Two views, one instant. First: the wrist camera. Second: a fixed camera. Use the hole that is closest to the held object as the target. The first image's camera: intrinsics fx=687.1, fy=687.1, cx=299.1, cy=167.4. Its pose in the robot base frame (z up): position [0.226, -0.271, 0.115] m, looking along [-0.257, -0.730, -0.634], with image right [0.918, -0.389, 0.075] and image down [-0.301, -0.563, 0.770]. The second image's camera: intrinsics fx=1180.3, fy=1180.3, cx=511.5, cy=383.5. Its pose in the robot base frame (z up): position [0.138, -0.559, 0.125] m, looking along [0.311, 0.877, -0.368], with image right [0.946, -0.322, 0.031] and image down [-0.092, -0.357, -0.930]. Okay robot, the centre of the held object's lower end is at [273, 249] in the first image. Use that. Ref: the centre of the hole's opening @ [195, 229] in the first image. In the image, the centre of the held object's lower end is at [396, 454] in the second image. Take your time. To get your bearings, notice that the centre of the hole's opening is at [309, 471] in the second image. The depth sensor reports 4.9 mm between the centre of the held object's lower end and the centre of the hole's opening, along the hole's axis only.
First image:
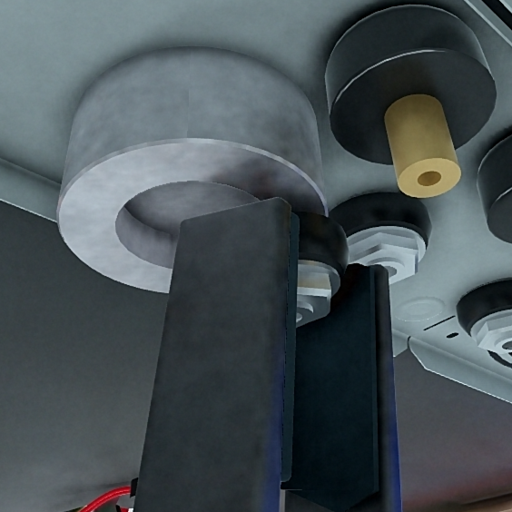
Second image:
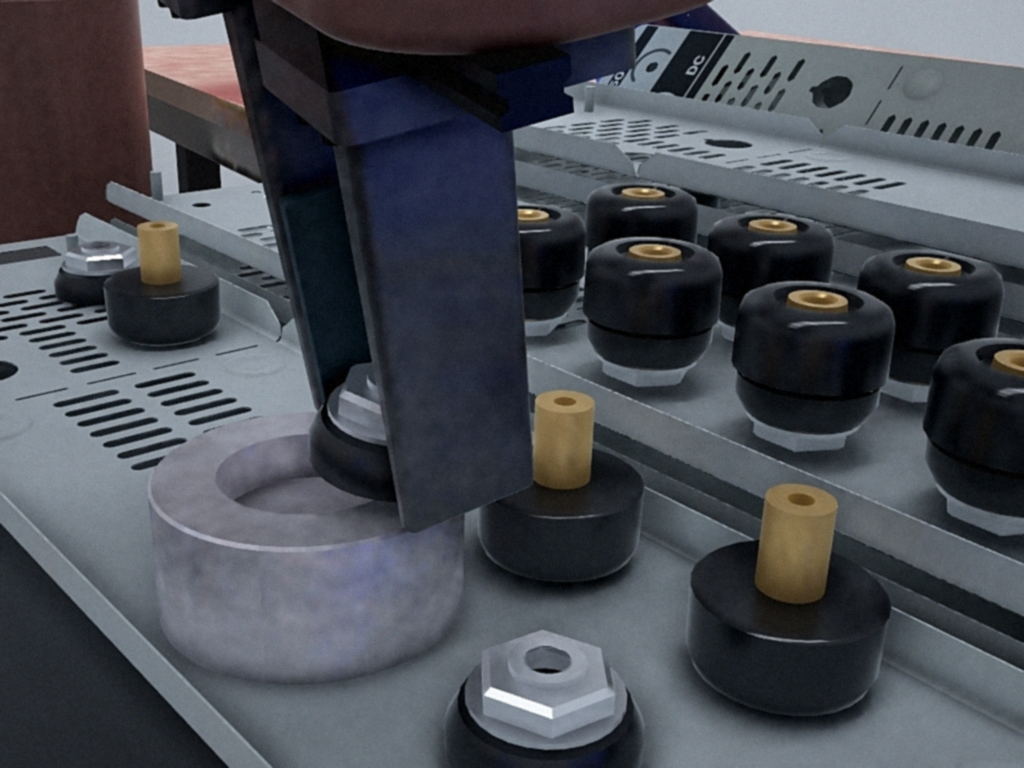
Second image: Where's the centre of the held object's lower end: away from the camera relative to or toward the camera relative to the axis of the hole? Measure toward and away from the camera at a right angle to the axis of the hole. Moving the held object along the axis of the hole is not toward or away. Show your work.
The second image: leading end at [396, 454], hole at [309, 471]
The first image: leading end at [273, 249], hole at [195, 229]
Let g be the gap along the axis, d the offset away from the second image's camera, and s the offset to the right in the second image
s ≈ 14.9 mm
In the second image it looks 2.2 mm out along the axis: 0.9 g + 0.43 d - 0.02 s = 2.2
In the first image it looks 3.8 mm out along the axis: 0.82 g - 0.54 d - 0.19 s = 3.8
Solving: g = 5.0 mm, d = -4.7 mm
=> Toward
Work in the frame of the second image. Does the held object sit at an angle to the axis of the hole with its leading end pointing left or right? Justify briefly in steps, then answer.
Leading end at [396, 454]
10 mm back along its center line: [399, 403]
If it were straight, that would be at [396, 400]
The difference has a component of 3.5 px right
At about 5.99 px/mm, that's 3.5 / 5.99 = 0.6 mm
Its rear end leans asin(0.6 / 10) = 3° that way, so its leading end points left
=> Left
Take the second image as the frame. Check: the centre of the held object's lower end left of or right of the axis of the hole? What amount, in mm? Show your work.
Leading end at [396, 454], hole at [309, 471]
Gap along the axis ≈ 4.9 mm
Pushed straight in, it lands at [396, 480]
Its miss has a component of 86.9 px right
Scale that way ≈ 5.81 px/mm
Offset = 86.9 / 5.81 = 15.0 mm
=> Right, 15.0 mm
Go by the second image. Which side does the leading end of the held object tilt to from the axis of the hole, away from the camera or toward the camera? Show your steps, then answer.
Leading end at [396, 454]
10 mm back along its center line: [399, 403]
If it were straight, that would be at [396, 400]
The difference has a component of 2.5 px toward the camera
At about 2.29 px/mm, that's 2.5 / 2.29 = 1.1 mm
Its rear end leans asin(1.1 / 10) = 6° that way, so its leading end points away from the camera
=> Away
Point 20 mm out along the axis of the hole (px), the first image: [193, 318]
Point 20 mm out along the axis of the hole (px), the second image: [305, 364]
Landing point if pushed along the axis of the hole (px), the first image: [272, 229]
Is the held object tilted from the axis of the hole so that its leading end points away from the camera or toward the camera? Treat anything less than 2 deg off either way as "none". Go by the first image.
Toward
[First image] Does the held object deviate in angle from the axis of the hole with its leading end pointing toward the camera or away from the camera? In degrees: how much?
Toward, 5 deg
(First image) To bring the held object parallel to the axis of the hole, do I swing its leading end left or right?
Right
